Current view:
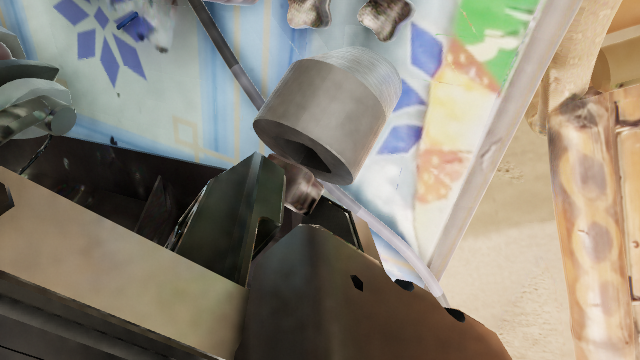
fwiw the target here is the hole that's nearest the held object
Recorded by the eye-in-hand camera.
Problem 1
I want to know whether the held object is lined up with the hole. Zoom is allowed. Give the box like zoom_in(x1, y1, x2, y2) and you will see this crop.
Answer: zoom_in(240, 90, 350, 200)
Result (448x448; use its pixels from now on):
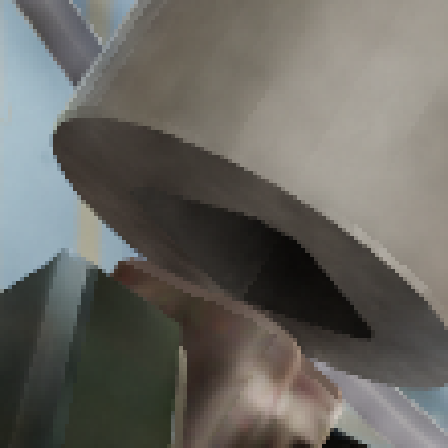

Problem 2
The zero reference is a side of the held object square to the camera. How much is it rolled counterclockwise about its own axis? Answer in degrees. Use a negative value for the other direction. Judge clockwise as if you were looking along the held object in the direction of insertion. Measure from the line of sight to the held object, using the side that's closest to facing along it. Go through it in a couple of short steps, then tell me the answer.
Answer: Across its leading end, its midline runs from [159, 290] to [322, 365]
Square to the camera, that would run from [144, 268] to [330, 383]
So it's rolled about 36° counterclockwise
Final answer: +36

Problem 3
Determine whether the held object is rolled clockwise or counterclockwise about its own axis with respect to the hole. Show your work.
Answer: Across its leading end, its midline runs from [159, 290] to [322, 365]
Matched to the hole, that would run from [165, 296] to [317, 360]
So it's rolled about 6° clockwise
Final answer: clockwise

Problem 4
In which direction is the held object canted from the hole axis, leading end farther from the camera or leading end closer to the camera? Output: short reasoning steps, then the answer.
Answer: If it were straight, the held object would be seen about 76° from end-on
It's seen about 80° from end-on
Its rear end leans 80 - 76 = 4° farther from the camera, so its leading end points closer to the camera
Final answer: closer

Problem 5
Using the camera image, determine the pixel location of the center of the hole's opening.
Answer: [253, 265]

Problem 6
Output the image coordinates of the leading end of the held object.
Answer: [237, 326]

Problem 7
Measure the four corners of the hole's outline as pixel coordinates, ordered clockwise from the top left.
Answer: [115, 179], [288, 225], [387, 348], [226, 296]

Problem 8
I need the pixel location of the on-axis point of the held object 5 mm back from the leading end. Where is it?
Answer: [207, 375]

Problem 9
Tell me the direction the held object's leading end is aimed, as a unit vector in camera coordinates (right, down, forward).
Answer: [0.51, -0.84, 0.19]

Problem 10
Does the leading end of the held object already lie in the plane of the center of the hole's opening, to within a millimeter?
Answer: no

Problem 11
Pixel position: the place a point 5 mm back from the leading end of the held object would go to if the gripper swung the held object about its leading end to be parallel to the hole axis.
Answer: [208, 375]

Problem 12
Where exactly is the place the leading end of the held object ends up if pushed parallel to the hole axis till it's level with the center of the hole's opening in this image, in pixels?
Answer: [265, 281]

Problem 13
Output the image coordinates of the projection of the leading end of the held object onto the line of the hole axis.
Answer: [225, 311]
